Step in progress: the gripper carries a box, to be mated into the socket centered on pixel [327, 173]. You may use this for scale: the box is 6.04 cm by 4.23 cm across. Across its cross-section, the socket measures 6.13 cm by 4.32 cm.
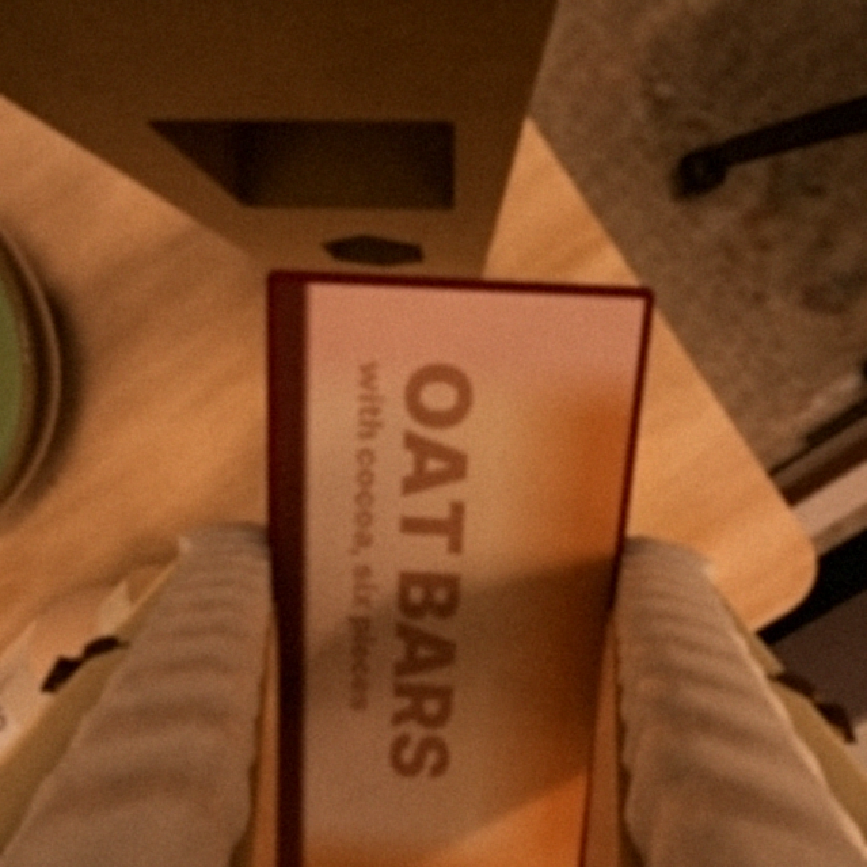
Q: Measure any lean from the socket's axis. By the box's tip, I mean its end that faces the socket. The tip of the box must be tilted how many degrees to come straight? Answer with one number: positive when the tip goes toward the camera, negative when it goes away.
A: -2°
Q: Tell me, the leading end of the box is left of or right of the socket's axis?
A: right
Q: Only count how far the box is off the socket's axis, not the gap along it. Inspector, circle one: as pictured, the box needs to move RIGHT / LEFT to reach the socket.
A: Left
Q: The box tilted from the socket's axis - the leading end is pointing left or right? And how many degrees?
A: 1° right
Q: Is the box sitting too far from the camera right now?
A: No
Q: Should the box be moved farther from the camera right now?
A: Yes
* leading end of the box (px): (456, 297)
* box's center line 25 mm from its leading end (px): (449, 422)
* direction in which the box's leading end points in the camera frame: [0.05, -0.99, -0.15]
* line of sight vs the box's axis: 81°
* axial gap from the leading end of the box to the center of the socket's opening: 32.7 mm
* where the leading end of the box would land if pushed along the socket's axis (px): (462, 120)
